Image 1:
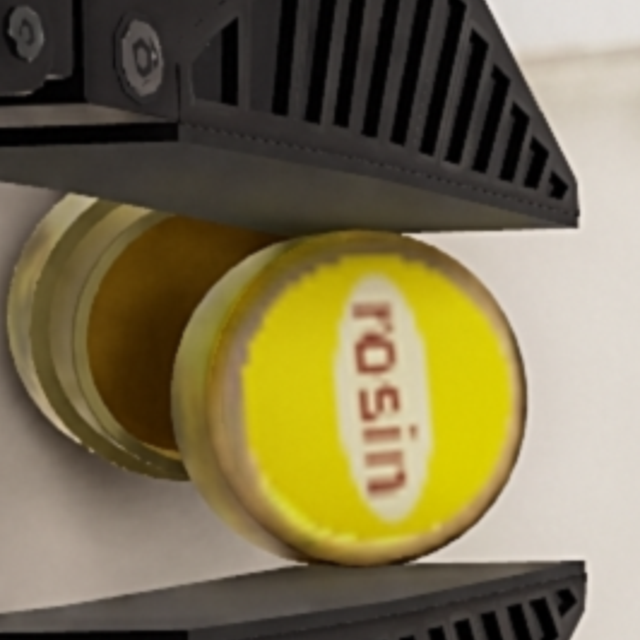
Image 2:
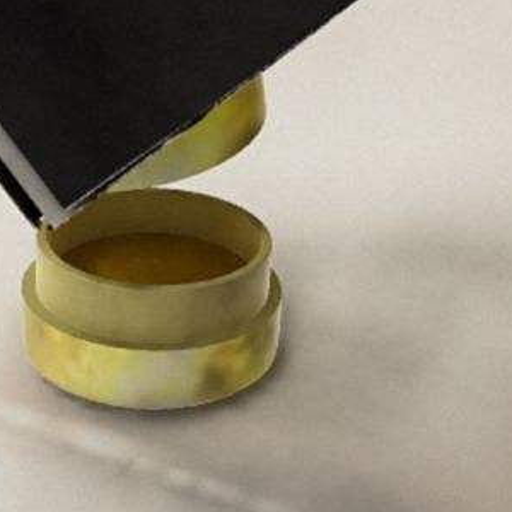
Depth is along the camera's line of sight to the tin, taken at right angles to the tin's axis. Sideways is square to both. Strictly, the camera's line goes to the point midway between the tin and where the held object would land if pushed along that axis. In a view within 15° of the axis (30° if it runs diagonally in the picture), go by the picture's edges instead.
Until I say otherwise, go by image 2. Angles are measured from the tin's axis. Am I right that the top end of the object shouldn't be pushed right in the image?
No
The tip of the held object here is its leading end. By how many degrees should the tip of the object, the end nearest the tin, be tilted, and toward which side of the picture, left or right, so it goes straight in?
10° to the left
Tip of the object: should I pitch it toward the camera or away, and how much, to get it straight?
Toward, 7°
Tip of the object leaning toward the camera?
No
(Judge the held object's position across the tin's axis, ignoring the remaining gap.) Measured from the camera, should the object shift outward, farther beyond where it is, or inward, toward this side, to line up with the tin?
Inward
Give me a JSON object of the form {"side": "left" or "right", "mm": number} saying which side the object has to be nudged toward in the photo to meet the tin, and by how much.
{"side": "right", "mm": 2.4}
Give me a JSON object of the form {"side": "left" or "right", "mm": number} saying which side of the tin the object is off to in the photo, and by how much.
{"side": "left", "mm": 2.4}
